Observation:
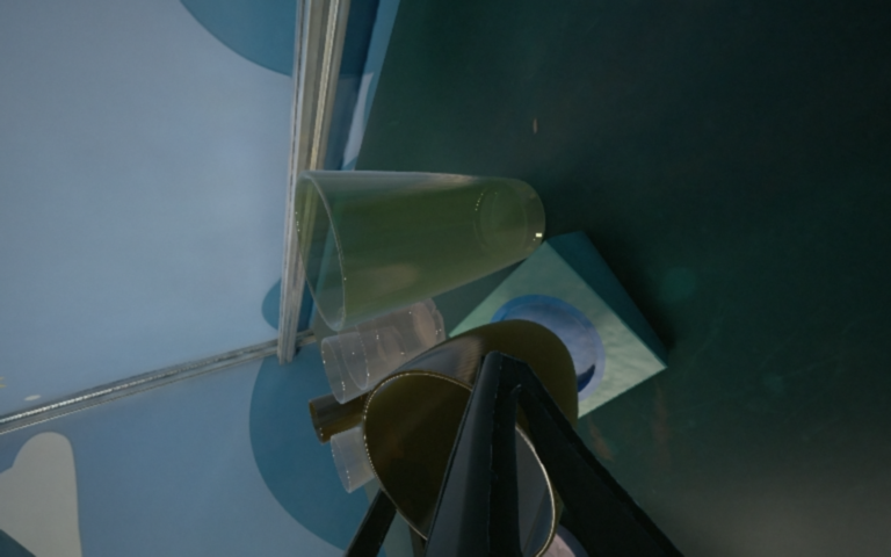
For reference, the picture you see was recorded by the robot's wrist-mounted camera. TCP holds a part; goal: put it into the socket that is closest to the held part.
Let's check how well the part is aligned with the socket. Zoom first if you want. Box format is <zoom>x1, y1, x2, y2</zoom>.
<zoom>350, 207, 700, 557</zoom>
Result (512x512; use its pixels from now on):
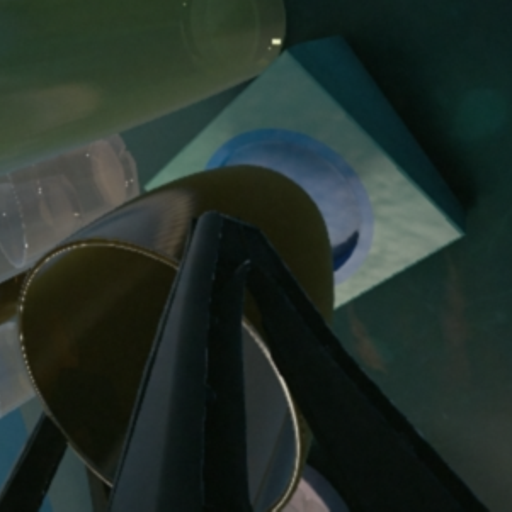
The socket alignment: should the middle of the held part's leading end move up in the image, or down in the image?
down
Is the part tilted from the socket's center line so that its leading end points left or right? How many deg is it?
left, 0.1 degrees
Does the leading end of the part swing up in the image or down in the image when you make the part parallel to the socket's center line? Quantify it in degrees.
down, 1.4 degrees
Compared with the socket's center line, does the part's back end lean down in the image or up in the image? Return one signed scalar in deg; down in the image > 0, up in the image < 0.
1.4
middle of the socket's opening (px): (279, 212)
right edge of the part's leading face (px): (329, 247)
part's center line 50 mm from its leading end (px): (195, 311)
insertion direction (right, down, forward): [0.51, -0.23, 0.83]
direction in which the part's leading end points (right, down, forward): [0.51, -0.26, 0.82]
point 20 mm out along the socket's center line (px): (262, 234)
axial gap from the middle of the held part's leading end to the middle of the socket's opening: 27.0 mm
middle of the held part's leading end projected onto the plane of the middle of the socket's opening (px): (280, 199)
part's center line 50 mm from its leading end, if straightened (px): (195, 307)
